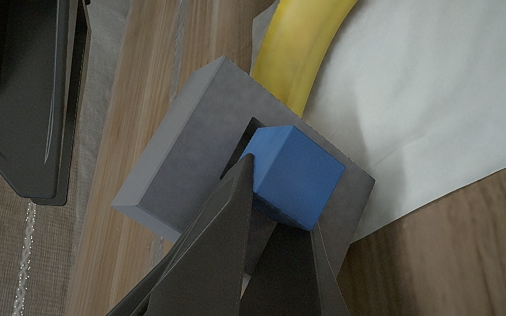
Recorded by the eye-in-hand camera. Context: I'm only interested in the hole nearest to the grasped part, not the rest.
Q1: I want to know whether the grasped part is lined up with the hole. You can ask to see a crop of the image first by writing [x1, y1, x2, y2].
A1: [150, 50, 380, 280]
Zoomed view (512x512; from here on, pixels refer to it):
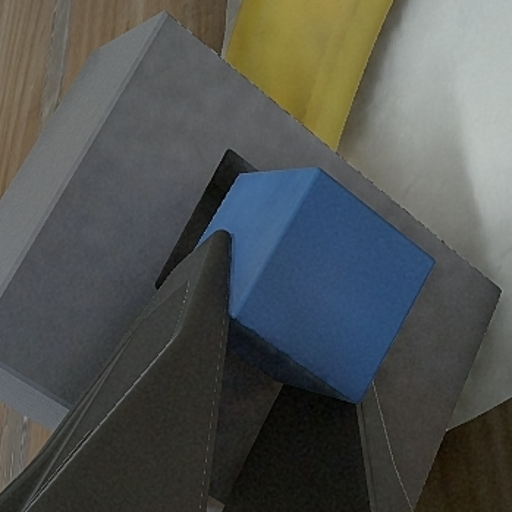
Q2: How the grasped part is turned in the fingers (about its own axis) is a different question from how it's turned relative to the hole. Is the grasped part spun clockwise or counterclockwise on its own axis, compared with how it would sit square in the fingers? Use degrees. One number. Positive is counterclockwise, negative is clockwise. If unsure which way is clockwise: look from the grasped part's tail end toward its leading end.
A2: -1
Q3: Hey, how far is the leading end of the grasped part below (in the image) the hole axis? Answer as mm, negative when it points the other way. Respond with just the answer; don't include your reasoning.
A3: 3
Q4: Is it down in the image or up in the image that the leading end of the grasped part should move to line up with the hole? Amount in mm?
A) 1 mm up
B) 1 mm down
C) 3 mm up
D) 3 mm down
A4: C
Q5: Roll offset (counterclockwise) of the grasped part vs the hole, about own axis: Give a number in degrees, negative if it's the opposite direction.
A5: 0
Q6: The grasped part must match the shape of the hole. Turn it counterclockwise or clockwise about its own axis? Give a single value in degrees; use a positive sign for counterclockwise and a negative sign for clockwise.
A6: 0
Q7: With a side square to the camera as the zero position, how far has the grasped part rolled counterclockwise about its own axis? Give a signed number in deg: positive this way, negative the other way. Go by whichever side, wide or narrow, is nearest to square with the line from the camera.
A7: -27
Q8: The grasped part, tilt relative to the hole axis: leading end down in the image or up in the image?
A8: up
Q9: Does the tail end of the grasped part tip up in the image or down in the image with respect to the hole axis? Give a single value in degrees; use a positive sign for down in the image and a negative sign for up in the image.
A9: 6
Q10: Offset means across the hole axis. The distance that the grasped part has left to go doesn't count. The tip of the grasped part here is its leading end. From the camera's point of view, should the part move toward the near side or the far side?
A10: Toward the far side.
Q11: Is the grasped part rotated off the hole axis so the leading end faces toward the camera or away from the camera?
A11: away
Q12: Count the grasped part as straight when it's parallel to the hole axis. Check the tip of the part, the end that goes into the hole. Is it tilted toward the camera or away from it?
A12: Away from it
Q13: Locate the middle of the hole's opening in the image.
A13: (253, 260)
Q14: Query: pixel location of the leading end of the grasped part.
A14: (258, 278)
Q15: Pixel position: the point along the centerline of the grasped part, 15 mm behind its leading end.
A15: (303, 283)
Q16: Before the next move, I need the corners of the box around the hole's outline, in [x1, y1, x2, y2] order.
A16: [153, 146, 343, 374]
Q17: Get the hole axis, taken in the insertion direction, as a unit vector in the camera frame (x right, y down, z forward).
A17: [-0.52, 0.09, 0.85]
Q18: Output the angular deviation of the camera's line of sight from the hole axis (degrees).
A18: 33°
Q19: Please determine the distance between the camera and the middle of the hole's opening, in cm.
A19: 18.4 cm
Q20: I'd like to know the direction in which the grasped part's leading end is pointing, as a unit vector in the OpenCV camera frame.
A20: [-0.44, -0.02, 0.90]
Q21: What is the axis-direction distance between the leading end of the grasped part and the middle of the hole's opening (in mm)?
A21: 2 mm
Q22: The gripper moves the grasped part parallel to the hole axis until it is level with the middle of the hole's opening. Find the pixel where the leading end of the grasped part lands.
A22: (251, 279)
